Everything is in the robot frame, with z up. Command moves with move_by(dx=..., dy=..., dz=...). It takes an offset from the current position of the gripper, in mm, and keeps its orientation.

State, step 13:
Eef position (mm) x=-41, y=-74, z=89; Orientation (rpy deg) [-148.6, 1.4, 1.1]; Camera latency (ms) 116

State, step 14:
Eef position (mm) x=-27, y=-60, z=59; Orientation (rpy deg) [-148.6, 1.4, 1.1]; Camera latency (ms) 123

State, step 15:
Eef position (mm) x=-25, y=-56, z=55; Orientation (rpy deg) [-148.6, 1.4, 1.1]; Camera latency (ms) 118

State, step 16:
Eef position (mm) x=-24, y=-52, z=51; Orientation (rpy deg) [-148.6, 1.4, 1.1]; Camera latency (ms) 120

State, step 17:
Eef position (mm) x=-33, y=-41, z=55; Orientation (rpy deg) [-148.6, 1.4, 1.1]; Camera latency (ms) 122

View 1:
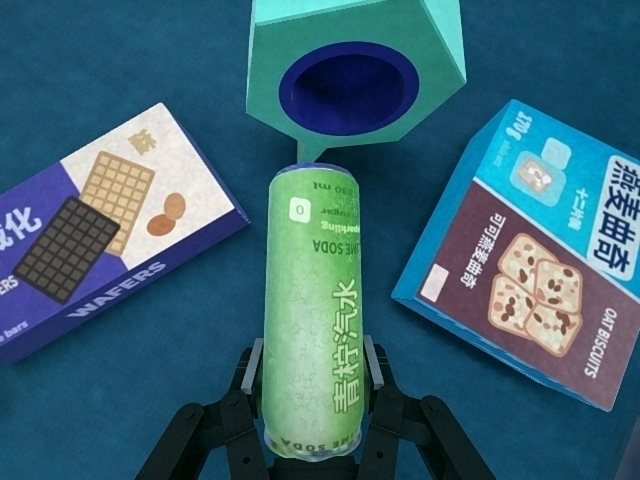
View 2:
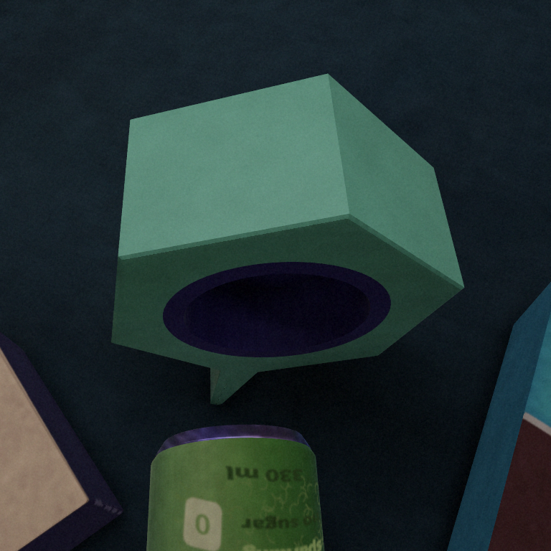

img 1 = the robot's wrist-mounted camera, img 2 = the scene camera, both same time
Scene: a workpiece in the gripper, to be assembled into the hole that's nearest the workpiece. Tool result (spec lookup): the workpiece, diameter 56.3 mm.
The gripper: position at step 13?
x=-41, y=-74, z=89
